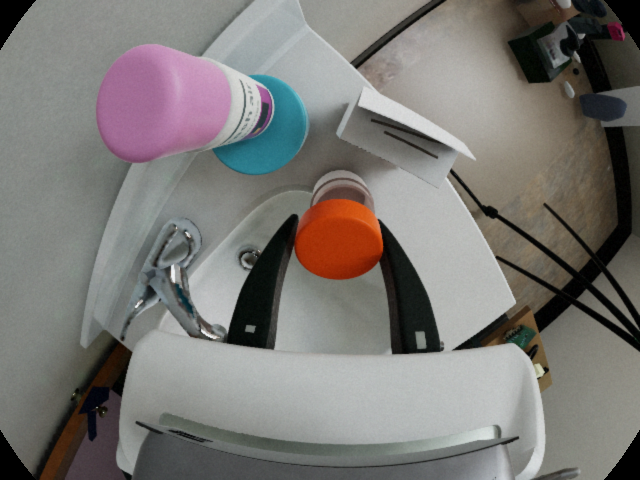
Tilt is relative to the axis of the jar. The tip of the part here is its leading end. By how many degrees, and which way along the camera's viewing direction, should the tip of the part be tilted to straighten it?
15° away from the camera
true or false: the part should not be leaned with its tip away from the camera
false
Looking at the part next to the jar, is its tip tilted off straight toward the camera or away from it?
Its tip is tilted off toward the camera.
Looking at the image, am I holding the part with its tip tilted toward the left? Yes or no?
No
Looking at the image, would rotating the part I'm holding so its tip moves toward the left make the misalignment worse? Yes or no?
No
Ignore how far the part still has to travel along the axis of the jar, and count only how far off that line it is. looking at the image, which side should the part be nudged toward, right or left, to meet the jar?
right
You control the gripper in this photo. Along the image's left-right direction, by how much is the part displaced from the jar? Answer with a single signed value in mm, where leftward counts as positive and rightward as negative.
+4.6 mm
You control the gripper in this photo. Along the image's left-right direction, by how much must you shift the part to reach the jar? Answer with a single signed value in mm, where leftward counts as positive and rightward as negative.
-4.6 mm
